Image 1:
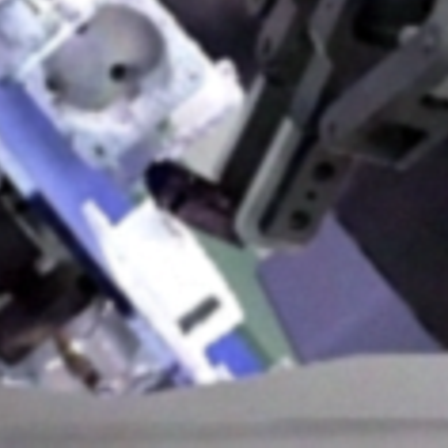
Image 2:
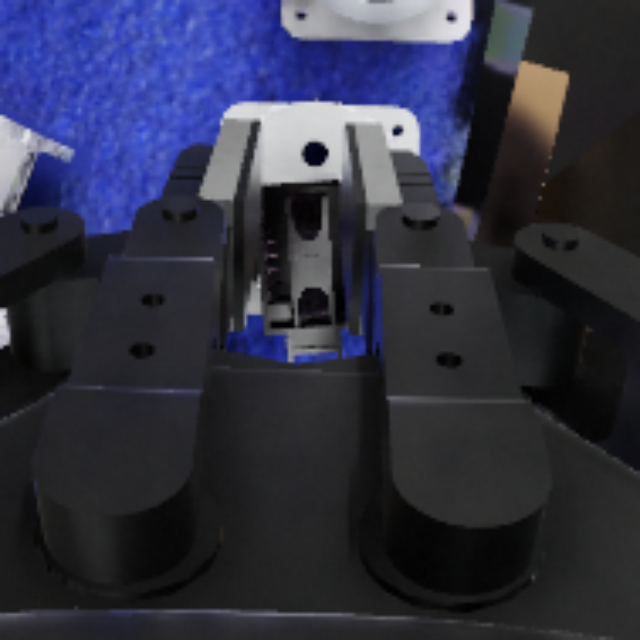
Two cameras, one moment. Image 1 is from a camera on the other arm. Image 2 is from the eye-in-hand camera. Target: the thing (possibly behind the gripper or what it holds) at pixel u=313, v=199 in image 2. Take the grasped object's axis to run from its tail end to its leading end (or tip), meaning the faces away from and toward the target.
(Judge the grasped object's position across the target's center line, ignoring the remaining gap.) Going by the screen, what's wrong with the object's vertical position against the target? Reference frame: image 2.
It's low
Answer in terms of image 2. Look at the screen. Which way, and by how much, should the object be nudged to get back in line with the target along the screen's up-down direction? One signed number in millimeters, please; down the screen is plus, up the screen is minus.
-12.6 mm
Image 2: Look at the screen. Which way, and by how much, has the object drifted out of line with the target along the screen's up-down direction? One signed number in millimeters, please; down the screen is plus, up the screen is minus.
+12.6 mm
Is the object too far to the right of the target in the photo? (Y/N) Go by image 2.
N
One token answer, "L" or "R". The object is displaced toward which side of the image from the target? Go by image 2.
L
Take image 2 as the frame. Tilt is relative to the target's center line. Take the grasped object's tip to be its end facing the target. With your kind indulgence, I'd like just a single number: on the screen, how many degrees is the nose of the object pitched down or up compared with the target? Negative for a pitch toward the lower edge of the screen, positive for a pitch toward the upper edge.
+19°
